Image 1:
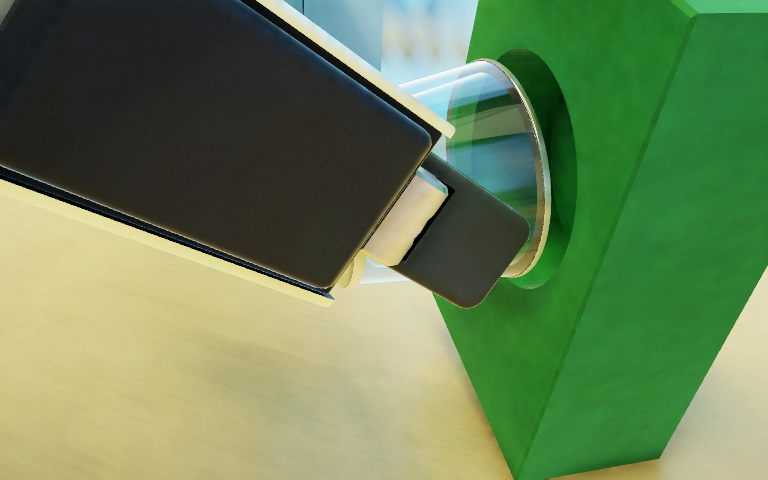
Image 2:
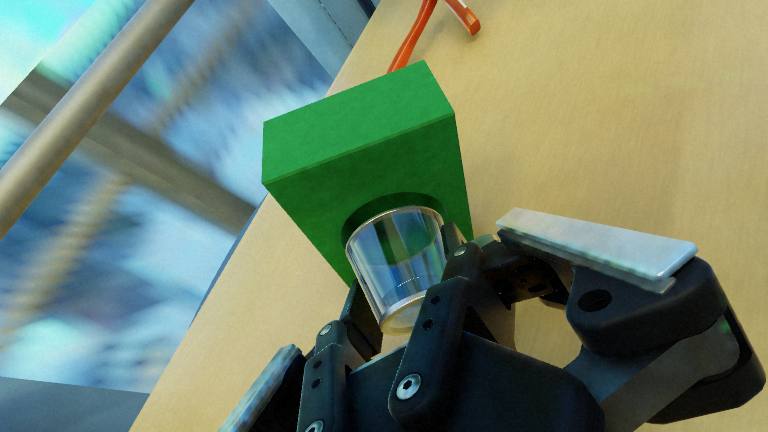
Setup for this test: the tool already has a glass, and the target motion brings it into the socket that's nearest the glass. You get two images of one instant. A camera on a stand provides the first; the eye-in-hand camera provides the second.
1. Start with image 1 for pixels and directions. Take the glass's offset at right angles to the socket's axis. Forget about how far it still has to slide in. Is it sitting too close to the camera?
No
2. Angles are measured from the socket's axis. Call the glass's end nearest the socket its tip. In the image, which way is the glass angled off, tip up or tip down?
Tip up
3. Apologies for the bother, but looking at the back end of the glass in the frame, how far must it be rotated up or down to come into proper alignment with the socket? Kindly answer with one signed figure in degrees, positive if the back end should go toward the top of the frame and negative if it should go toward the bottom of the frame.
+6°
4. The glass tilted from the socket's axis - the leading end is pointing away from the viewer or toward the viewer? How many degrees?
1° away
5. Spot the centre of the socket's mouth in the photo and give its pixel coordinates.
[517, 170]
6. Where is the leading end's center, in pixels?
[496, 169]
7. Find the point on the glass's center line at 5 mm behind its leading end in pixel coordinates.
[475, 172]
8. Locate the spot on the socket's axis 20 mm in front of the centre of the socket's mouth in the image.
[433, 175]
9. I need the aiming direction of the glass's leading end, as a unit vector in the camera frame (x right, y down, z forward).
[0.94, -0.18, 0.29]
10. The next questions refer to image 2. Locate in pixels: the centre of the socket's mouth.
[395, 231]
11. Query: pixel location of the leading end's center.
[395, 239]
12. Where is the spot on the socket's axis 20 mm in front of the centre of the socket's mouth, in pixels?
[404, 264]
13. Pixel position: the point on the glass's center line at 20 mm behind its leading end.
[408, 274]
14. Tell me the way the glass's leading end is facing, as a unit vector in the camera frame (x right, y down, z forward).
[-0.29, -0.75, 0.59]
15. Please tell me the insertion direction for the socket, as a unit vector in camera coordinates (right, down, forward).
[-0.20, -0.75, 0.64]
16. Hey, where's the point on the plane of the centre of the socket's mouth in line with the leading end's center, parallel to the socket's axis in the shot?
[393, 231]
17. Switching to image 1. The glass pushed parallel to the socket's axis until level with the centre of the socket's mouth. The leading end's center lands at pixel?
[515, 168]
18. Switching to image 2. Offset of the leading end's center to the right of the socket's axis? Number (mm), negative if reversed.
-1
